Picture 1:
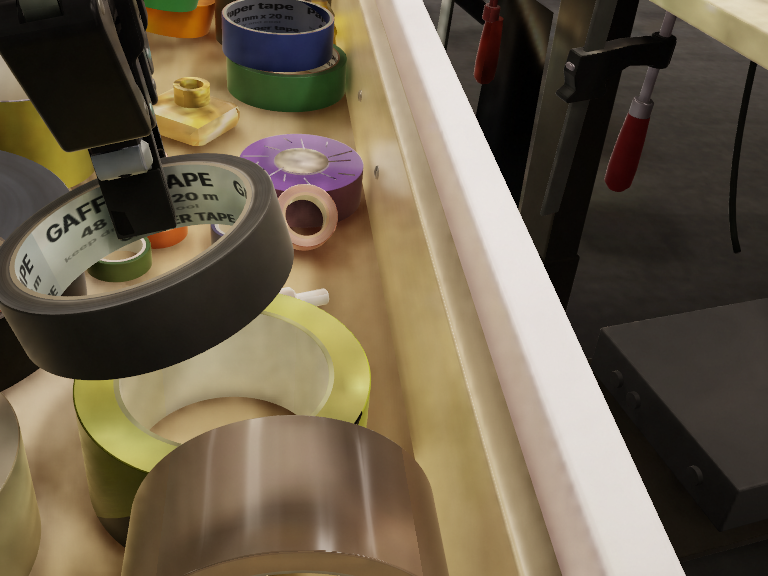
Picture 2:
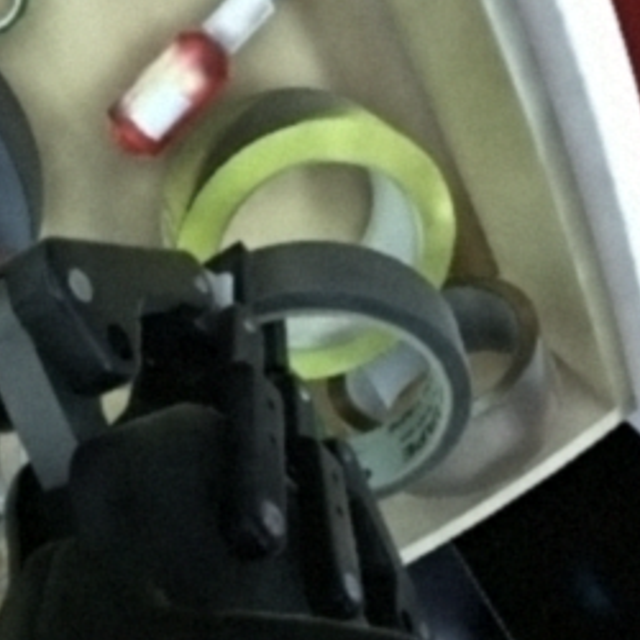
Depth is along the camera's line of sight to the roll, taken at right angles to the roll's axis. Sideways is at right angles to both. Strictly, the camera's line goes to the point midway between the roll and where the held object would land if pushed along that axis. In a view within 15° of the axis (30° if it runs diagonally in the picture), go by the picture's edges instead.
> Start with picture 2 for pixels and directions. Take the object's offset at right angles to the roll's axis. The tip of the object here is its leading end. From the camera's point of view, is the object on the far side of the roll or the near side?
The far side

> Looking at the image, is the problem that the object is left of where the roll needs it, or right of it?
It's left of it.

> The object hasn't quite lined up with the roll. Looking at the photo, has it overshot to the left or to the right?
It has overshot to the left.

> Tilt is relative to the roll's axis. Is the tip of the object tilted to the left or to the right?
The tip is tilted to the right.
